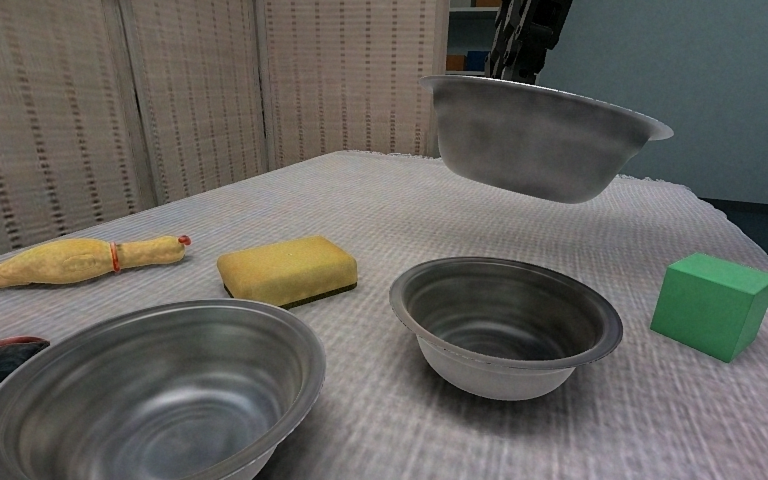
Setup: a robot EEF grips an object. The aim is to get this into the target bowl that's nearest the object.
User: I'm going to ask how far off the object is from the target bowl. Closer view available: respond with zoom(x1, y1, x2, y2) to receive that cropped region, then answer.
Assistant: zoom(318, 30, 768, 480)
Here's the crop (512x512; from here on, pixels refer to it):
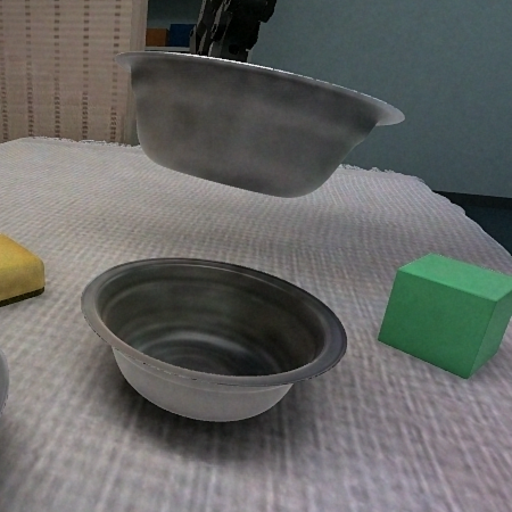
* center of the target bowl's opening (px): (206, 307)
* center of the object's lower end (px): (220, 181)
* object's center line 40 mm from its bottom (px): (244, 101)
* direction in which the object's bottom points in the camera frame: [-0.23, 0.95, 0.22]
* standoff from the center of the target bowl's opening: 65.5 mm
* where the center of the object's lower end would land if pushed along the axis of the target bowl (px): (204, 296)
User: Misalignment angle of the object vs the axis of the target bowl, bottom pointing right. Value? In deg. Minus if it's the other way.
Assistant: -8.9
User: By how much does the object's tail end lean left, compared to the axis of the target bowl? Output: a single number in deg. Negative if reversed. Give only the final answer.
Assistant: -8.9
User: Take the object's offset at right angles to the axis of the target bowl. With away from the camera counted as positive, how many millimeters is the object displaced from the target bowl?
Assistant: 11.7 mm
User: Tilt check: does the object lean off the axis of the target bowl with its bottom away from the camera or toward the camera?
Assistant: toward
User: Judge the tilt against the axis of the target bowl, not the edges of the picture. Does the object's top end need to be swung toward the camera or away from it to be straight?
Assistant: The top end needs to be swung toward the camera.
